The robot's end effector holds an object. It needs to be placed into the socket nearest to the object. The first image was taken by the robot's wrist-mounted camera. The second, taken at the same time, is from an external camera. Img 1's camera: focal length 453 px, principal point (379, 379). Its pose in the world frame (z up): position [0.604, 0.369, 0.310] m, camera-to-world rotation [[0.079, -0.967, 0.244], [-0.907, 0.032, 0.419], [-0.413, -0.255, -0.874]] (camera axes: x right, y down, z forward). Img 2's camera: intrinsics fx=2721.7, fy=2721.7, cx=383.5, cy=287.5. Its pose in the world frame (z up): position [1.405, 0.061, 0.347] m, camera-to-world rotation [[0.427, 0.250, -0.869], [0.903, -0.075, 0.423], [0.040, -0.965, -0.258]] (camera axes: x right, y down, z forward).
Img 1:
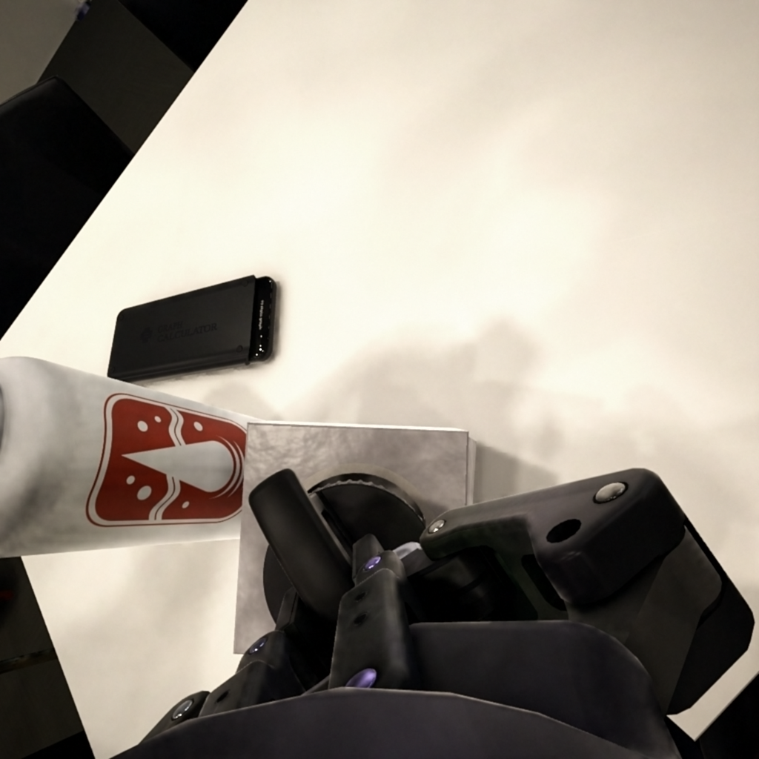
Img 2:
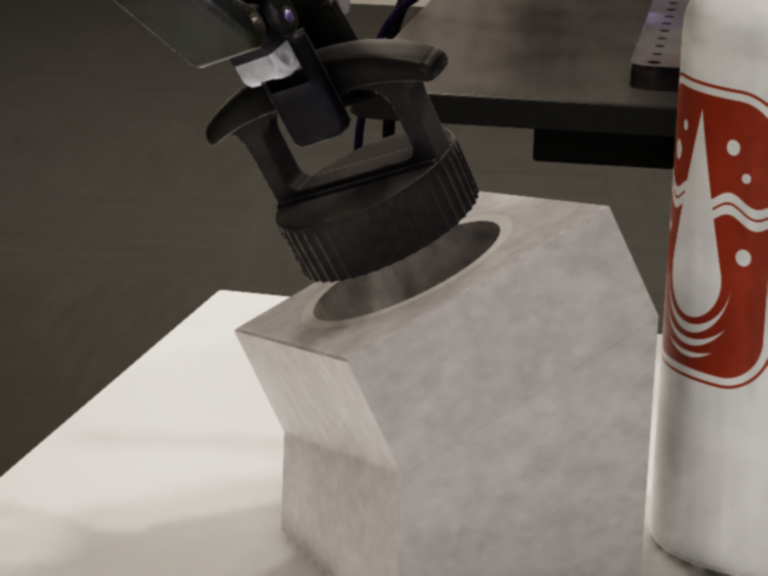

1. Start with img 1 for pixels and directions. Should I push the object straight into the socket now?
Not yet. Swing the object's back end 2° left and 4° to the far side, pivoting on its leading end. Then push it straight in.
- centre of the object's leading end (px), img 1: (351, 558)
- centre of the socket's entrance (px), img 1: (355, 550)
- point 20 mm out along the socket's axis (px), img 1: (353, 564)
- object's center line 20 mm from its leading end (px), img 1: (351, 571)
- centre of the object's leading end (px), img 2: (391, 231)
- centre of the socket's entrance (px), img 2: (406, 270)
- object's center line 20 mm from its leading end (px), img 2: (366, 182)
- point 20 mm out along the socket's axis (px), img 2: (382, 220)
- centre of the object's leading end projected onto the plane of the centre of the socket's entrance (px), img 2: (409, 269)
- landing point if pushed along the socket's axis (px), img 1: (353, 548)
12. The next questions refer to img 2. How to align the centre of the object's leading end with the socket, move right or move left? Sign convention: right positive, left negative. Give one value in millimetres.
-1
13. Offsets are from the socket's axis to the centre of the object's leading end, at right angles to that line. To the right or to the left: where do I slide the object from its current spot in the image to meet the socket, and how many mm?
To the left, 1 mm
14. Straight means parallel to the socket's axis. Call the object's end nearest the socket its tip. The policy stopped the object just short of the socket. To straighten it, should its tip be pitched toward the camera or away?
Its tip should be pitched toward the camera.
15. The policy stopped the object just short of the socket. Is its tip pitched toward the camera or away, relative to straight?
Its tip is pitched away from the camera.
